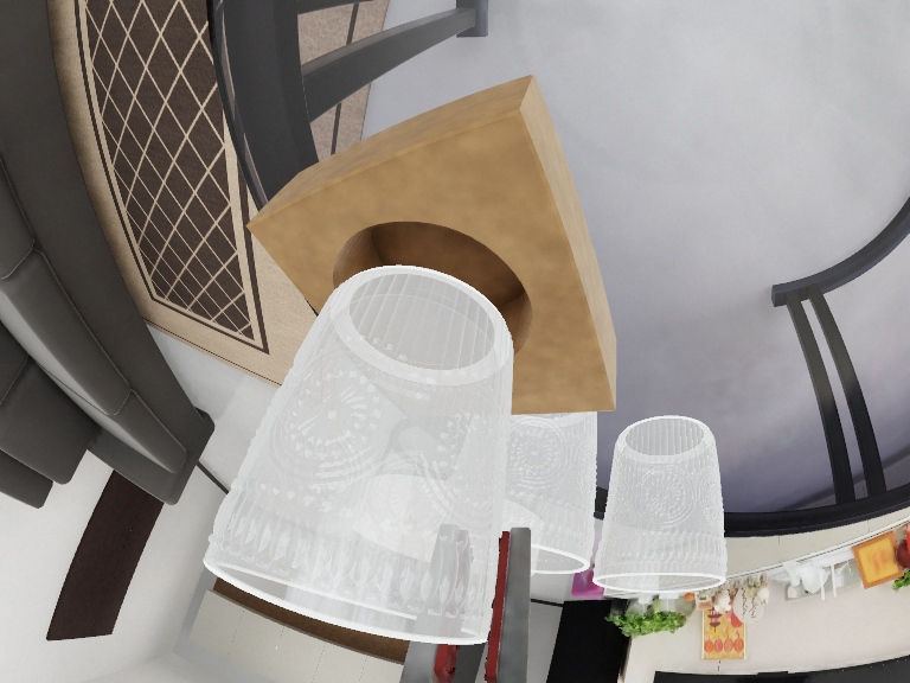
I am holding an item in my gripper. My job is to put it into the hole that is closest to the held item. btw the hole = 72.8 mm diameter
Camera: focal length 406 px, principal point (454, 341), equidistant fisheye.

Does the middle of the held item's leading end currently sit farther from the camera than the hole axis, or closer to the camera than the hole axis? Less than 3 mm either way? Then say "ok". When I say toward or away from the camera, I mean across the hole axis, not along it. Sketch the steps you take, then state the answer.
Leading end at (420, 327), hole at (427, 308)
Gap along the axis ≈ 2.1 mm
Pushed straight in, it lands at (422, 323)
Its miss has a component of 15.8 px farther from the camera
Scale that way ≈ 1.78 px/mm
Offset = 15.8 / 1.78 = 8.9 mm
Answer: farther

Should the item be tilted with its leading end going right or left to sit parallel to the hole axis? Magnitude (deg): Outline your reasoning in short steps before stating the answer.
Leading end at (420, 327)
50 mm back along its center line: (383, 457)
If it were straight, that would be at (371, 452)
The difference has a component of 13.7 px right
At about 3.35 px/mm, that's 13.7 / 3.35 = 4.1 mm
Its tail end leans asin(4.1 / 50) = 5° that way, so its leading end points left
Answer: right, 5°

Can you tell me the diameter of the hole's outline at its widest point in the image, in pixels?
207 px

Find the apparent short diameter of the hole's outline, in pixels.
139 px

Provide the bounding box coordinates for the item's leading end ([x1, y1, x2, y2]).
[337, 262, 508, 375]

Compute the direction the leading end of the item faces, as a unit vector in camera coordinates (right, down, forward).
[0.18, -0.79, 0.58]

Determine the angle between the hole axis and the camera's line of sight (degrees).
50°
